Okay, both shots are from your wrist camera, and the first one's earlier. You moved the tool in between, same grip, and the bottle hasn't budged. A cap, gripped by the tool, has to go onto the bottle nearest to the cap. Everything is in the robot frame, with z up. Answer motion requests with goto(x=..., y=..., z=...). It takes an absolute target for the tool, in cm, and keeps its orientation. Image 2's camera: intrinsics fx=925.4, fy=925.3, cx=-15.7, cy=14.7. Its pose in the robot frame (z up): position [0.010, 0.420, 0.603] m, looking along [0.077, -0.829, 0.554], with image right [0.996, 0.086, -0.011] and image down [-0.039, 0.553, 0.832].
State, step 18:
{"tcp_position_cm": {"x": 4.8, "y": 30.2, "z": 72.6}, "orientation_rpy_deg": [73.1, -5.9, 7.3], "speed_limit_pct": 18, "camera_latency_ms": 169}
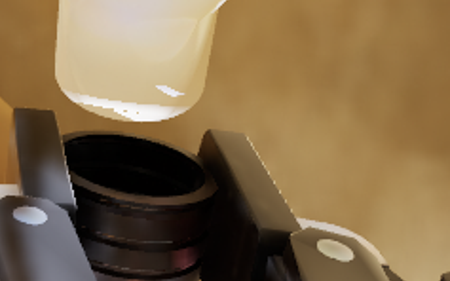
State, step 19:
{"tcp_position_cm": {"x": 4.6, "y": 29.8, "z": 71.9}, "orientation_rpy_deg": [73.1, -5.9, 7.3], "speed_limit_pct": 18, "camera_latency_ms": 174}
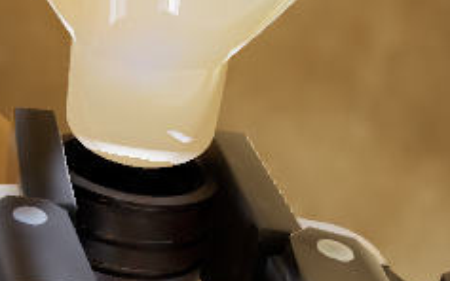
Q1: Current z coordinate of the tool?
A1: 71.9 cm
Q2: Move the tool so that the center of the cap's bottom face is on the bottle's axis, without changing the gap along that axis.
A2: goto(x=4.8, y=29.4, z=71.9)
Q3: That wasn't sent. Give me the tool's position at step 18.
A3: {"x": 4.8, "y": 30.2, "z": 72.6}
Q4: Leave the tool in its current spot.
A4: goto(x=4.6, y=29.8, z=71.9)
